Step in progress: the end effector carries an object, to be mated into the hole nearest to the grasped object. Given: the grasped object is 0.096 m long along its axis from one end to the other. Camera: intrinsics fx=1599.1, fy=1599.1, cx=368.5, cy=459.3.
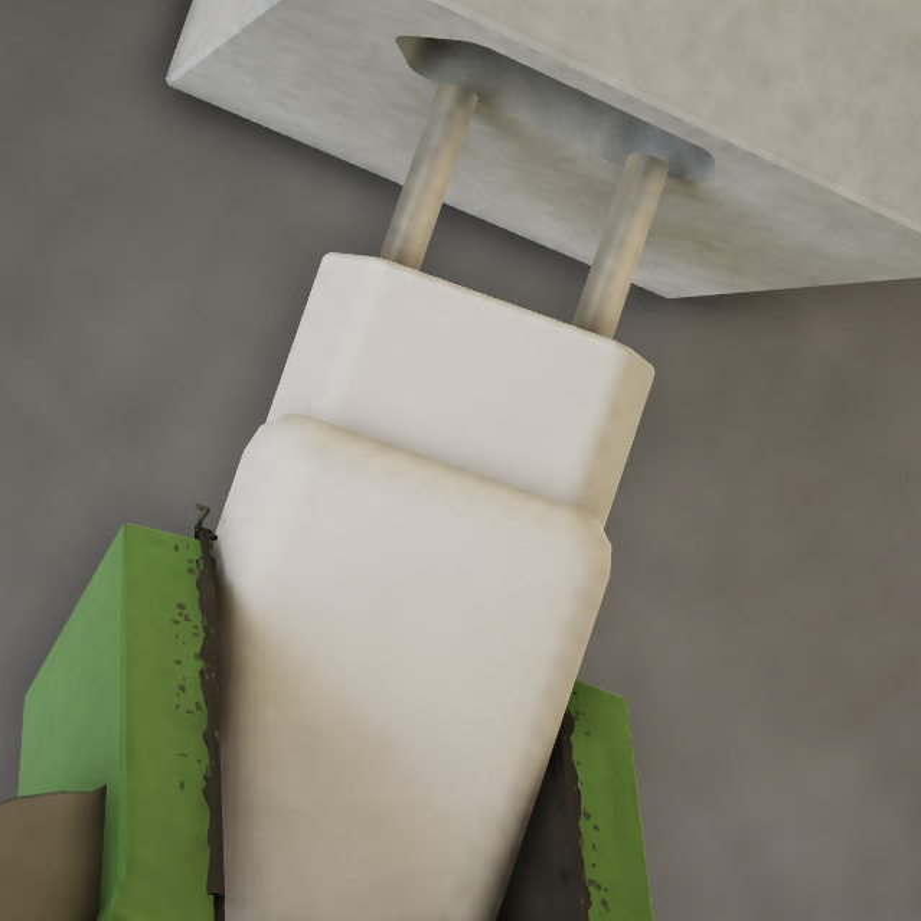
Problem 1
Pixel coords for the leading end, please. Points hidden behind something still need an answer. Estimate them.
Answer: x=553, y=126

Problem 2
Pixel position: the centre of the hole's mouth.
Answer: x=560, y=112

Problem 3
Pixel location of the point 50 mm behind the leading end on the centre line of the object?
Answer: x=373, y=658

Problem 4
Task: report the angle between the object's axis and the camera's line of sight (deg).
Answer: 73°

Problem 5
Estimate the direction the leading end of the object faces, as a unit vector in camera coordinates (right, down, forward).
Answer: [0.32, -0.94, 0.06]

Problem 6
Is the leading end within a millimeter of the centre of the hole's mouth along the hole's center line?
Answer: Yes

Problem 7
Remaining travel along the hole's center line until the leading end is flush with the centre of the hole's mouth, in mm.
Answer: 0 mm

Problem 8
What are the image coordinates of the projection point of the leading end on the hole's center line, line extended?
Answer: x=559, y=116

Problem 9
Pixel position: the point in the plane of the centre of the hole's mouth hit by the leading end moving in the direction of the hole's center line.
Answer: x=555, y=122

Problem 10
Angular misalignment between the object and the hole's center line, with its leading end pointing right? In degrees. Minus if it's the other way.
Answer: 0

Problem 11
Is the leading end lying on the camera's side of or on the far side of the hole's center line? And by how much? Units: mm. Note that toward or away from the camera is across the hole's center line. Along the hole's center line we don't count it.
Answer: Far side, 3 mm

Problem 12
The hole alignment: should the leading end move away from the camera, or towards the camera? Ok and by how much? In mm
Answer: Towards, 3 mm

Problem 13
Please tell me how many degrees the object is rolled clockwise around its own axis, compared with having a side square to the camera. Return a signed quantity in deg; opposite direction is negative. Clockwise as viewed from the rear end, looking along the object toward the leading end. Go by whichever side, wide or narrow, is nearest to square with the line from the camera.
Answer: 6

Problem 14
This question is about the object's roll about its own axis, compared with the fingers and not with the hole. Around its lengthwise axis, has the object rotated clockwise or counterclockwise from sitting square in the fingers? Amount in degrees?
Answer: Counterclockwise, 16°
